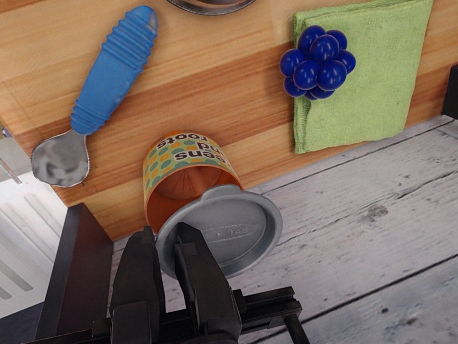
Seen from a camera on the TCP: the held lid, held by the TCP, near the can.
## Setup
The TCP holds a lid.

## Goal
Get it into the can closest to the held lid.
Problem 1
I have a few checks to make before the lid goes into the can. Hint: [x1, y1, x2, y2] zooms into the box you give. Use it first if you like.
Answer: [50, 80, 300, 330]
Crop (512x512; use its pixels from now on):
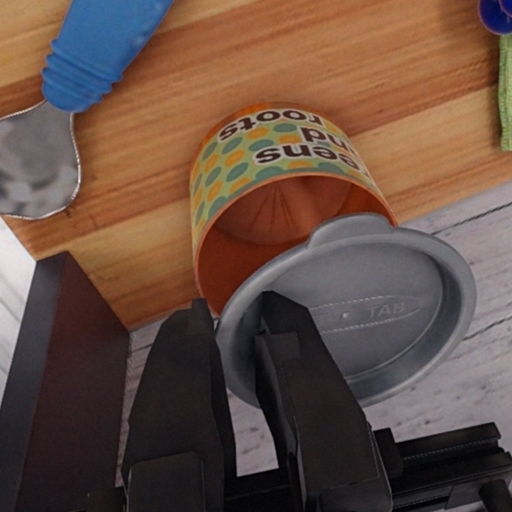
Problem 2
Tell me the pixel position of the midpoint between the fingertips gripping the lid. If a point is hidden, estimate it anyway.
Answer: (235,333)
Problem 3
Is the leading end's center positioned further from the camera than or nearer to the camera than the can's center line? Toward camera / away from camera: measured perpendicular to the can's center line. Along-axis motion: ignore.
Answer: Nearer
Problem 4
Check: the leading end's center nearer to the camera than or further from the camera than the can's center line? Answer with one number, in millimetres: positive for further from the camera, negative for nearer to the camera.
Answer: -6.9
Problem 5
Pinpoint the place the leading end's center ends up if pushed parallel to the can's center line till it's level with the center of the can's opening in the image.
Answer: (319,238)
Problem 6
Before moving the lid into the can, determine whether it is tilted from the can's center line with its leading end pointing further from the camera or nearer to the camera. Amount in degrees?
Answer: 5° nearer
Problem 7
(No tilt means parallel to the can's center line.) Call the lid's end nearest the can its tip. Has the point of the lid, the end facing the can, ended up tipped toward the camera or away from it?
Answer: Toward the camera
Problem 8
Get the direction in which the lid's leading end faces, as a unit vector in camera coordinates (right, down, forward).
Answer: [-0.27, -0.58, 0.77]
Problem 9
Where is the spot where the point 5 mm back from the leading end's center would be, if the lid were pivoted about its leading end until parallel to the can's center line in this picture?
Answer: (350,328)
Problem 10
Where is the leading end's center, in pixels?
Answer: (345,314)
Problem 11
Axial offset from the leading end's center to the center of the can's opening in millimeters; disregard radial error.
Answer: 33.0 mm
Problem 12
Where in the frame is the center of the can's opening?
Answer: (301,262)
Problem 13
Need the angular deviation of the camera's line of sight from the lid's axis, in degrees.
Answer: 51
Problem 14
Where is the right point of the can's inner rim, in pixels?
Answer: (396,232)
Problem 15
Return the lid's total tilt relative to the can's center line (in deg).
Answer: 5
